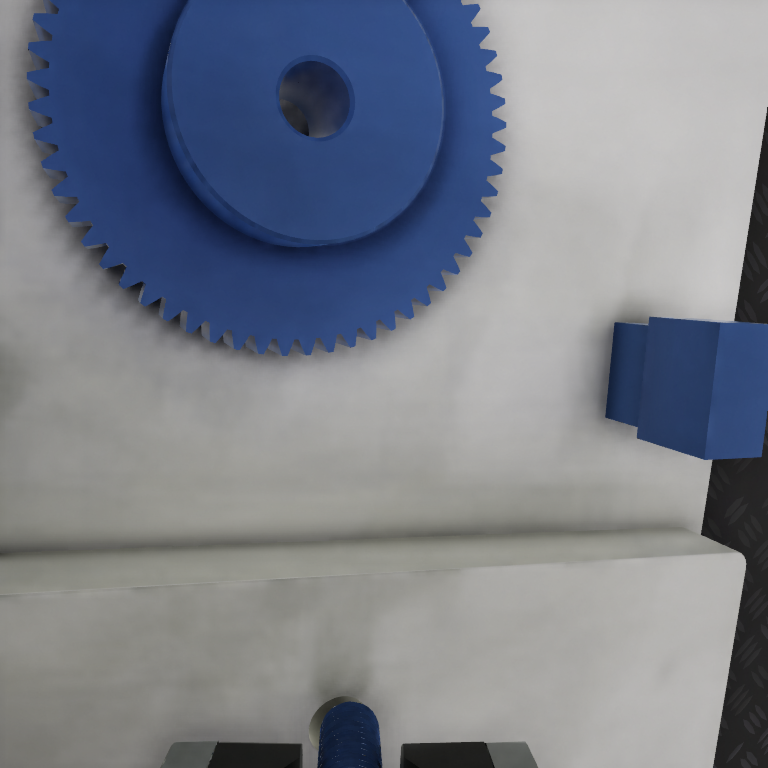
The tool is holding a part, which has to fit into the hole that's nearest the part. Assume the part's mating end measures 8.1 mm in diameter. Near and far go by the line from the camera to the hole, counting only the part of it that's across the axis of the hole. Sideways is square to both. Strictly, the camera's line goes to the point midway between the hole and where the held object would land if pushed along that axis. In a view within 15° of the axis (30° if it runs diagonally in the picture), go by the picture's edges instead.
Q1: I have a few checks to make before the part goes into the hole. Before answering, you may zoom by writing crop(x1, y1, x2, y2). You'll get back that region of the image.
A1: crop(280, 598, 450, 768)
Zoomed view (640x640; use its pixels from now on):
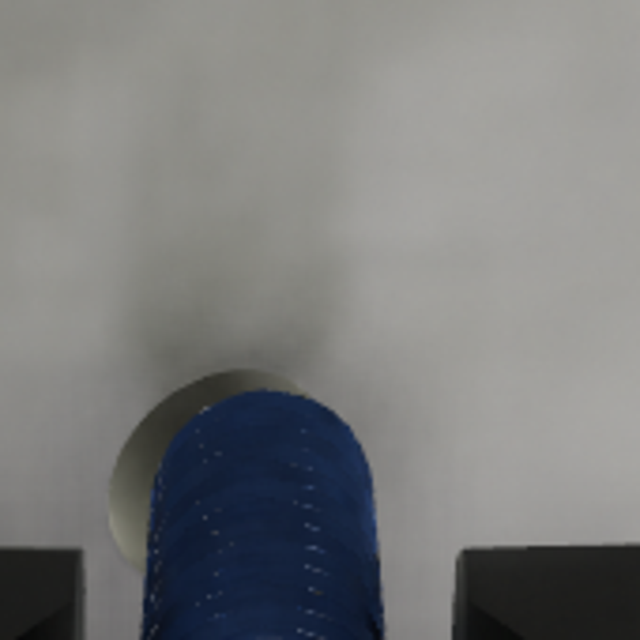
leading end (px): [262, 490]
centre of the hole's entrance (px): [222, 481]
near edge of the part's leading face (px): [219, 390]
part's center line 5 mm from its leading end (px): [262, 565]
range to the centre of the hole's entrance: 11.4 cm
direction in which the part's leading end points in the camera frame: [-0.05, -0.03, 1.00]
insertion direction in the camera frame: [-0.35, -0.15, 0.92]
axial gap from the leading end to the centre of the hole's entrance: 5 mm
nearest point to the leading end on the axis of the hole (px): [258, 555]
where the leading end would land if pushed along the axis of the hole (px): [226, 419]
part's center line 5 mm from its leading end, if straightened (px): [305, 575]
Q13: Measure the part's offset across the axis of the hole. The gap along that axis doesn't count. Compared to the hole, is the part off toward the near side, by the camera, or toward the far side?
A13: Toward the near side, 2 mm.
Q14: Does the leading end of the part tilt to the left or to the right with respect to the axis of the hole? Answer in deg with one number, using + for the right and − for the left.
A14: 13
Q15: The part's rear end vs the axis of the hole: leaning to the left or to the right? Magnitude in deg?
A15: 13 degrees left
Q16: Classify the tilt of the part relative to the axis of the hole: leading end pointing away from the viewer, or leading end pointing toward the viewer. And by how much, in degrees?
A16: 14 degrees away
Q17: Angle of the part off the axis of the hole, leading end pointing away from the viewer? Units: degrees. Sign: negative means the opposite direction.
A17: 14
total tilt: 19 degrees
